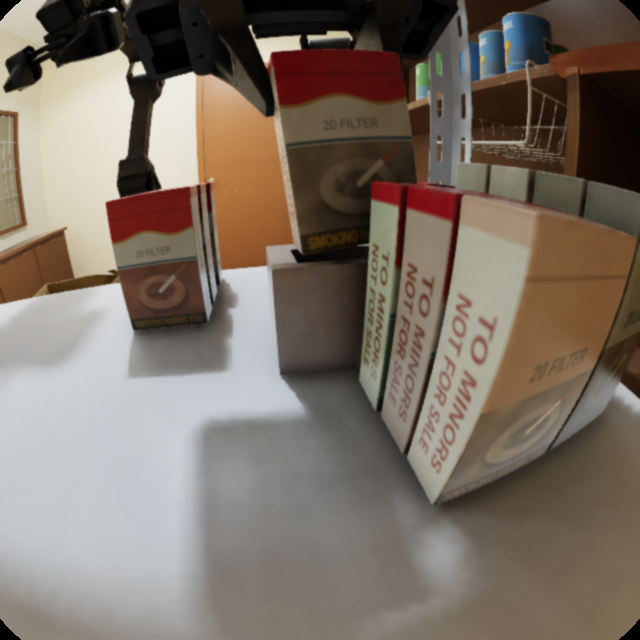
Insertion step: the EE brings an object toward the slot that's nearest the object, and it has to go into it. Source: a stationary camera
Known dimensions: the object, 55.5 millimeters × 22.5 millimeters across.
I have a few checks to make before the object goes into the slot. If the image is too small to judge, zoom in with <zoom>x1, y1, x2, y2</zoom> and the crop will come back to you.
<zoom>130, 0, 480, 350</zoom>
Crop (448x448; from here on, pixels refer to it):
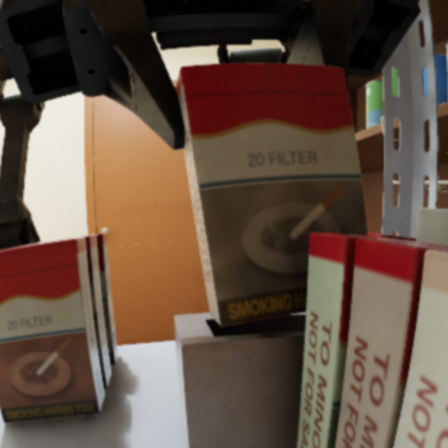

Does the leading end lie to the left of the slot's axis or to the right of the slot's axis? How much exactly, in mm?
right, 2 mm

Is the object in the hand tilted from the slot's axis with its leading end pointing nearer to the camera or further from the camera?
nearer

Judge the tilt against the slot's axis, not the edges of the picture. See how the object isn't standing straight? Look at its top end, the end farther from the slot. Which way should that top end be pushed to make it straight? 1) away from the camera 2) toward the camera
2

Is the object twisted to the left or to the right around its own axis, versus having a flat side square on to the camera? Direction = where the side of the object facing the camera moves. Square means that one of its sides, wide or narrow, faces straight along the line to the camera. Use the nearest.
right

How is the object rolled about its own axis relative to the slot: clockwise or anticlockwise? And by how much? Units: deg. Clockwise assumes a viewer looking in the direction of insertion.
anticlockwise, 1 degree

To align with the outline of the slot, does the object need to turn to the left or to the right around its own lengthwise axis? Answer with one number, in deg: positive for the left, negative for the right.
+1

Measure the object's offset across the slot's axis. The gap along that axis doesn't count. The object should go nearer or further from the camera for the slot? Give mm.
Further, 3 mm.

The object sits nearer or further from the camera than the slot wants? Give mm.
Nearer, 3 mm.

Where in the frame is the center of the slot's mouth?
[284, 323]

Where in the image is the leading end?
[290, 308]

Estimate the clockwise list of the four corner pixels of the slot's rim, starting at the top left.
[204, 319], [338, 313], [366, 329], [214, 336]

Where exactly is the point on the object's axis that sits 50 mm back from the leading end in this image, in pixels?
[273, 170]

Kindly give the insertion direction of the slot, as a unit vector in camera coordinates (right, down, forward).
[0.00, 0.88, 0.47]

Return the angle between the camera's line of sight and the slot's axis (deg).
75 degrees

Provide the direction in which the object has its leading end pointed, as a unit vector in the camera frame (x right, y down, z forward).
[0.14, 0.90, 0.42]

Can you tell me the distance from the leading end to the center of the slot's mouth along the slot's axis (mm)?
7 mm

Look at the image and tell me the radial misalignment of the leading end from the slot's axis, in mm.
4 mm
